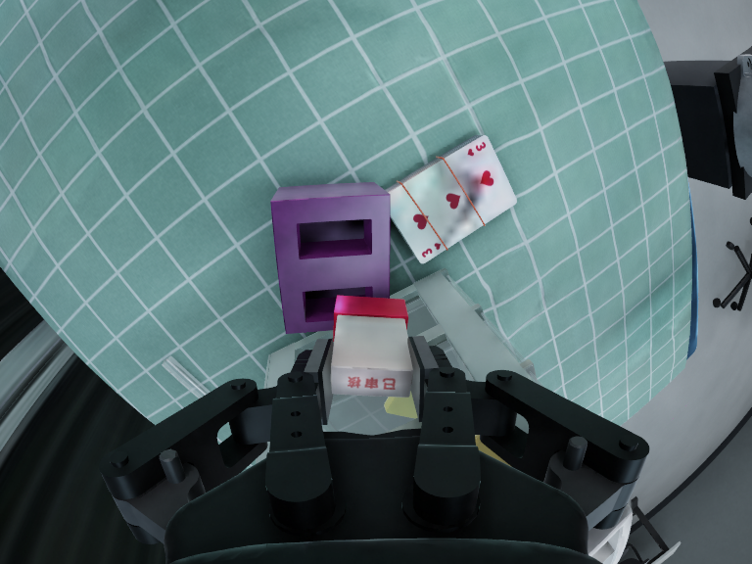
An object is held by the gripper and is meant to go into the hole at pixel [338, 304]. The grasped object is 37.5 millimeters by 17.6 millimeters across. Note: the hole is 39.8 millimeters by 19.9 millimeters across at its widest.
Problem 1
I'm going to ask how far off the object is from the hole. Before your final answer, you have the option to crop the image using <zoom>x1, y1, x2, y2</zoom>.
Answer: <zoom>250, 220, 500, 470</zoom>
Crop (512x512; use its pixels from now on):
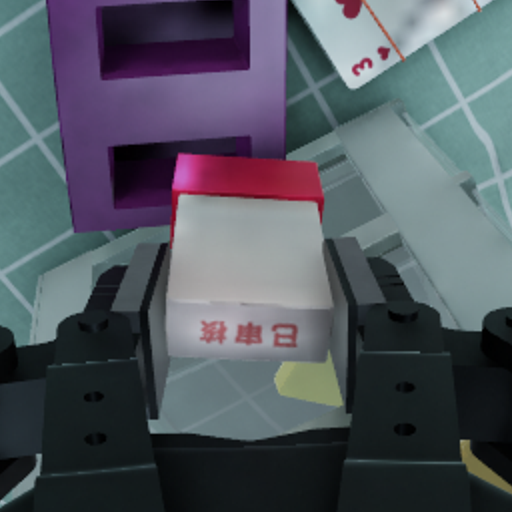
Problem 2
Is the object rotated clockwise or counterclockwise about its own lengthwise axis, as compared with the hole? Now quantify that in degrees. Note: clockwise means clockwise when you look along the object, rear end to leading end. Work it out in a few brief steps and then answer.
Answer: Across its leading end, its midline runs from (176, 181) to (313, 190)
Matched to the hole, that would run from (176, 187) to (313, 184)
So it's rolled about 5° clockwise
Final answer: clockwise, 5 deg
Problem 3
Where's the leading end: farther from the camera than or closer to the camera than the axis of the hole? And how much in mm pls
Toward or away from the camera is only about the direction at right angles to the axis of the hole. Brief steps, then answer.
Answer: Leading end at (245, 186), hole at (181, 173)
Gap along the axis ≈ 7.9 mm
Pushed straight in, it lands at (240, 173)
Its miss has a component of 14.8 px farther from the camera
Scale that way ≈ 3.17 px/mm
Offset = 14.8 / 3.17 = 4.7 mm
Final answer: farther, 4.7 mm
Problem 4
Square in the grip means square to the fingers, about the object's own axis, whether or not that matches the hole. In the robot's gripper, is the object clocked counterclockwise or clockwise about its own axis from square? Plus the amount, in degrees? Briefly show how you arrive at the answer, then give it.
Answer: Across its leading end, its midline runs from (176, 181) to (313, 190)
Square in the fingers, that would run from (176, 188) to (313, 183)
So it's rolled about 6° clockwise
Final answer: clockwise, 6 deg
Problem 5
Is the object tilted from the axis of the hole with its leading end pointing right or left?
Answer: right
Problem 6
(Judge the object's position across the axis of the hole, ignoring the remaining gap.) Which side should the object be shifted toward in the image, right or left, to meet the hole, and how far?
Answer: Left, 16.2 mm
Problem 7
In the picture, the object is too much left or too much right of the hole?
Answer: Too much right
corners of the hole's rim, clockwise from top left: (107, 146), (251, 135), (251, 198), (113, 210)
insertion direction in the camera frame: [-0.17, -0.39, 0.91]
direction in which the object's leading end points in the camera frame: [-0.03, -0.39, 0.92]
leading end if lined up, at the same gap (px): (183, 186)
